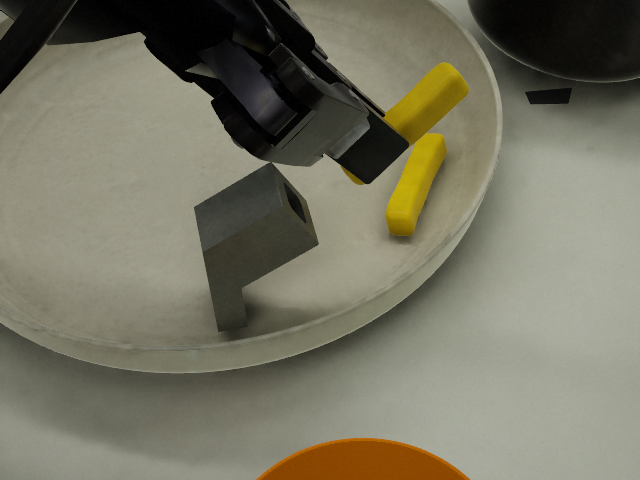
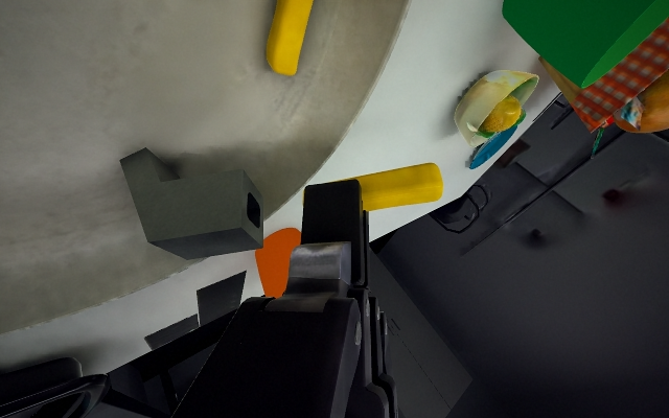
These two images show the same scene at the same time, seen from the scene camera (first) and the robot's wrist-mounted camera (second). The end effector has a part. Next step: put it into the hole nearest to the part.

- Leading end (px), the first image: (345, 173)
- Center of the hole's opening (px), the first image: (295, 203)
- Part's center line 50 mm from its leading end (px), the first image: (451, 81)
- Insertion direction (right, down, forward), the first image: [-0.85, 0.48, 0.24]
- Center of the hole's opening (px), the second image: (254, 210)
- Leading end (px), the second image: (305, 203)
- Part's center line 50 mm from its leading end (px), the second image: (430, 182)
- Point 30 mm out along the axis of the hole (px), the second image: (324, 199)
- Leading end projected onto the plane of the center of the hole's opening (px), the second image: (254, 212)
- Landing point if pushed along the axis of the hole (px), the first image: (294, 203)
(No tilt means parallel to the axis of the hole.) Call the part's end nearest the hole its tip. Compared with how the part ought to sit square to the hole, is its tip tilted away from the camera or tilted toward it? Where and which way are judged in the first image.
Toward it
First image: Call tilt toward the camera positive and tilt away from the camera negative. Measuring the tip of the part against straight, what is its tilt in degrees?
+4°
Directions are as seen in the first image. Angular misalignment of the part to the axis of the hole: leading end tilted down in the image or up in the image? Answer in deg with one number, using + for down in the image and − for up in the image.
11
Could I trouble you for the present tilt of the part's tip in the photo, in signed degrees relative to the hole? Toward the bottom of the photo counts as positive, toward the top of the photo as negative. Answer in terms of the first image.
+11°
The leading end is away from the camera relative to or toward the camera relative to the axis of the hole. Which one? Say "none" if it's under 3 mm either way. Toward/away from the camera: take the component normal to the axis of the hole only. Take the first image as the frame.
none
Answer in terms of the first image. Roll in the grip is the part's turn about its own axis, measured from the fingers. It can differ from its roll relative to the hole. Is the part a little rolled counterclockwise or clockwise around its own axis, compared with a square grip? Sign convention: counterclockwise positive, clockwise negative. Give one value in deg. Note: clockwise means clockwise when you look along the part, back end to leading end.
-1
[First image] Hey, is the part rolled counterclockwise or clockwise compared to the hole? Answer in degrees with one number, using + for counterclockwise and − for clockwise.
0
